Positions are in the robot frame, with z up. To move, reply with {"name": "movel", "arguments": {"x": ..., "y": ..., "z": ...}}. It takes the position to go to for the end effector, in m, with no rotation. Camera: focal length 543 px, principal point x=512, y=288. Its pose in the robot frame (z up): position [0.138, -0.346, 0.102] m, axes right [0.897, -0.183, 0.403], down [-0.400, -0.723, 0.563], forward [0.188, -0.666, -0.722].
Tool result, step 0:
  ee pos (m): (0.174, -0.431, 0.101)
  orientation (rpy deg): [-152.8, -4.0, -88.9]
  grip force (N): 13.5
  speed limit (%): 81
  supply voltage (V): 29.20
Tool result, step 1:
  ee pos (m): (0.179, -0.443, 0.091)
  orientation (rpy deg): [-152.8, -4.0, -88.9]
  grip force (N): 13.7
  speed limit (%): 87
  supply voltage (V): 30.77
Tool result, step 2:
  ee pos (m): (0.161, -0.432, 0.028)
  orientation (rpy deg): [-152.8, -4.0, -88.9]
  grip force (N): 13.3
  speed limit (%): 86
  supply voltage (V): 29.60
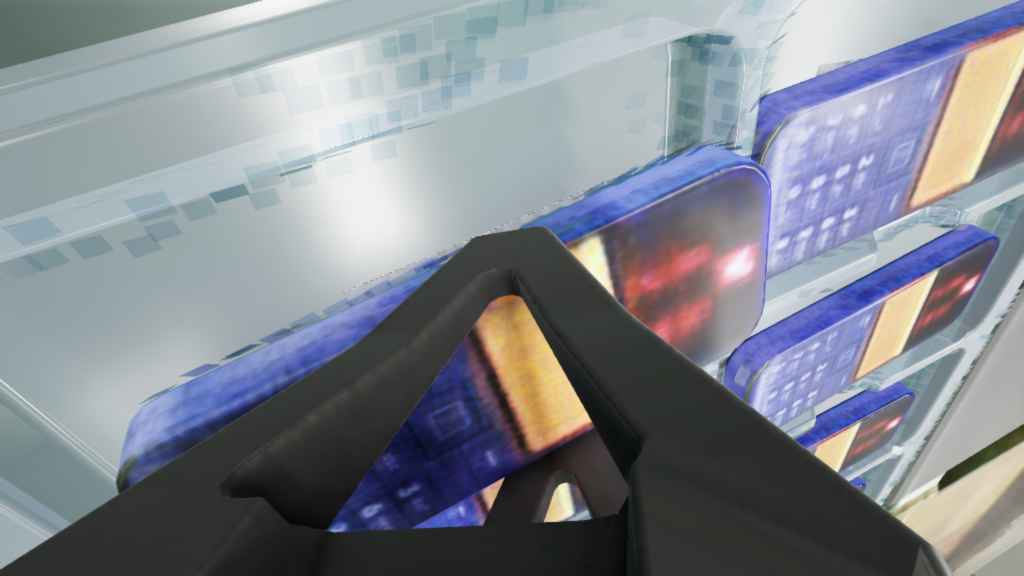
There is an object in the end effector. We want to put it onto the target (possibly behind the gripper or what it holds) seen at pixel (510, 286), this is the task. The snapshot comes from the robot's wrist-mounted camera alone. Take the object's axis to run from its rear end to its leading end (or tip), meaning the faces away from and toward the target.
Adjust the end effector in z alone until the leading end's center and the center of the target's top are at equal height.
{"name": "movel", "arguments": {"x": 0.161, "y": -0.432, "z": 0.011}}
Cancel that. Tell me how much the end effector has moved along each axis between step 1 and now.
(-0.018, 0.011, -0.063)
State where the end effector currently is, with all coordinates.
(0.161, -0.432, 0.028)
